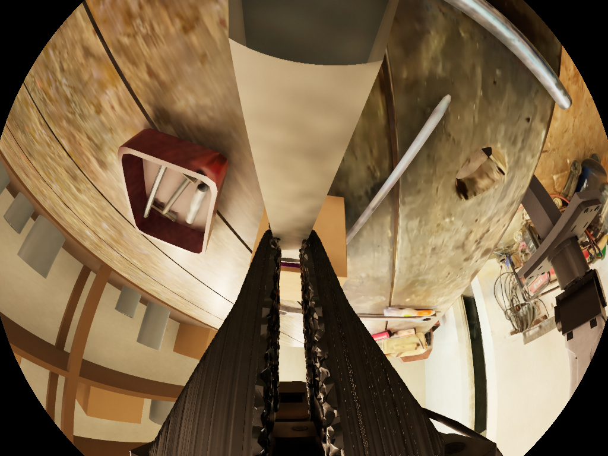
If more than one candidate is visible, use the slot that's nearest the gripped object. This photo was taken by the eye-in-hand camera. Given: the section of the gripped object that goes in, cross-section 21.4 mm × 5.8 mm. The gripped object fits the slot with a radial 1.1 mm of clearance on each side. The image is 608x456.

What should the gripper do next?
Swing the gripped object's back end 21.9 degrees away from the viewer, pivoting on its leading end. Twist it 2.1 degrees clockwise, as seen from its back end. Shift the gripped object 6.4 mm to the right. Then slide it straight in.
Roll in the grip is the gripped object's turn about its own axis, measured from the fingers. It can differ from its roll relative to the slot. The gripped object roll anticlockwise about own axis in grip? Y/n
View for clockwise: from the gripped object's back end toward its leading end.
no
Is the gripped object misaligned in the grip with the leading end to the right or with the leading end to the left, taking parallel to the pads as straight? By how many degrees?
0.6 degrees left
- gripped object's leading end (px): x=289, y=257
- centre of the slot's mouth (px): x=300, y=261
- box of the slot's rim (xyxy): [278, 253, 320, 270]
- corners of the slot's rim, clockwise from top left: x=280, y=253, x=320, y=258, x=320, y=270, x=278, y=265
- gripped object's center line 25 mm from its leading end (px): x=289, y=249
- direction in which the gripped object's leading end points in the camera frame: [-0.08, 0.27, 0.96]
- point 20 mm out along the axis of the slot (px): x=302, y=242
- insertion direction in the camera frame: [-0.08, 0.61, 0.79]
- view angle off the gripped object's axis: 8.2 degrees
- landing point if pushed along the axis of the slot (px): x=288, y=261
